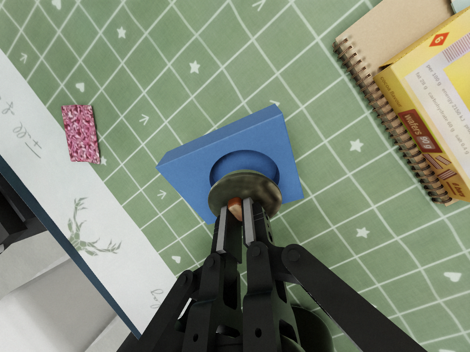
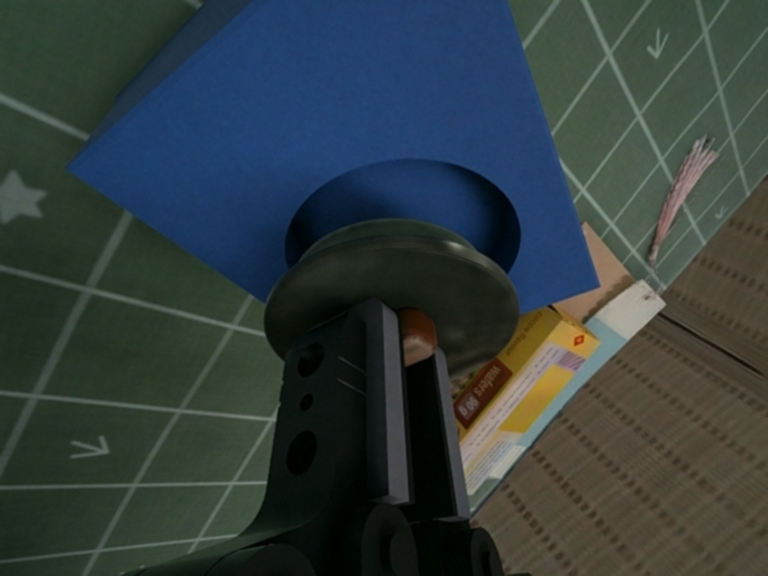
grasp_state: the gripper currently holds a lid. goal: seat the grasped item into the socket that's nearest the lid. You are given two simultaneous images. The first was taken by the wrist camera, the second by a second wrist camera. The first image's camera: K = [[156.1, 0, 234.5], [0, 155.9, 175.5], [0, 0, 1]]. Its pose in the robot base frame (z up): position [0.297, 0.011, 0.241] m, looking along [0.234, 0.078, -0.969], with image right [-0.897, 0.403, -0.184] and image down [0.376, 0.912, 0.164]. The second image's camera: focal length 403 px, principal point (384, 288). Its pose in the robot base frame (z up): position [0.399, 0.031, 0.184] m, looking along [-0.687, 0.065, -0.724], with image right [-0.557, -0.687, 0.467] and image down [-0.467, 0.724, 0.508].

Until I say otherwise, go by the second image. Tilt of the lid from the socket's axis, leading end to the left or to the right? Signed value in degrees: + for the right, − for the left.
0
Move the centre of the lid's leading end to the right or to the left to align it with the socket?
right
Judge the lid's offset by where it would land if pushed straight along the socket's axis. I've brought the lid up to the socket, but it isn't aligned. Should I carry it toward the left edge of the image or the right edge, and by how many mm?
The right edge, 4 mm
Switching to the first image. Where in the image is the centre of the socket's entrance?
(244, 180)
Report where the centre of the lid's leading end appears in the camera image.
(244, 192)
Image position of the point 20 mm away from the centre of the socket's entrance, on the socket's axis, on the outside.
(245, 196)
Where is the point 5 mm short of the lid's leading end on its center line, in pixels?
(244, 196)
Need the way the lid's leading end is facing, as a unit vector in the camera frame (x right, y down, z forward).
[0.02, -0.61, 0.79]
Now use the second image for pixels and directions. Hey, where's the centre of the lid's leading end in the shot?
(389, 290)
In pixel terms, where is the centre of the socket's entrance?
(402, 260)
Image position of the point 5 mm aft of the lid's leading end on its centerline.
(390, 305)
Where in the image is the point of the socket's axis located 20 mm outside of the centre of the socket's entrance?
(408, 320)
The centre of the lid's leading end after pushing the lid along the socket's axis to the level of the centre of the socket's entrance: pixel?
(387, 261)
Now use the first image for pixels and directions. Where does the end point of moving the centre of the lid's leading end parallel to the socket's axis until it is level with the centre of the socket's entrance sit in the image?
(243, 184)
